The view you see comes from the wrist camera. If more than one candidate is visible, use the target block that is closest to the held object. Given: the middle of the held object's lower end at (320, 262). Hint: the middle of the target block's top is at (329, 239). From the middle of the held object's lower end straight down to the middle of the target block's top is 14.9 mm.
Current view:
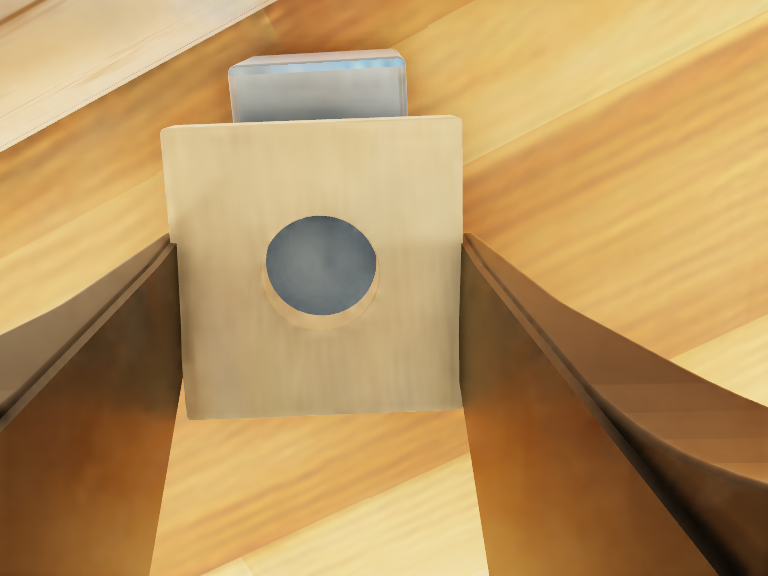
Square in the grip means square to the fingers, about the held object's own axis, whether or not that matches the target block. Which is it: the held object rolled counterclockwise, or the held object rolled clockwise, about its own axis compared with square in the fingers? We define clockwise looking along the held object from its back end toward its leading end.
counterclockwise
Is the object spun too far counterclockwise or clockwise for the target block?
Clockwise
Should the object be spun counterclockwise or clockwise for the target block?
Counterclockwise
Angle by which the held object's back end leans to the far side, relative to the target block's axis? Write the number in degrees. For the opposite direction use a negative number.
-5
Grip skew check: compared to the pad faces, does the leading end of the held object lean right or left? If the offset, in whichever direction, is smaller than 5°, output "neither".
neither
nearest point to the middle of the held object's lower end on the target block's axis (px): (325, 265)
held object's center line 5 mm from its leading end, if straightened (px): (318, 272)
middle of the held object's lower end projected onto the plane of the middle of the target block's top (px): (324, 237)
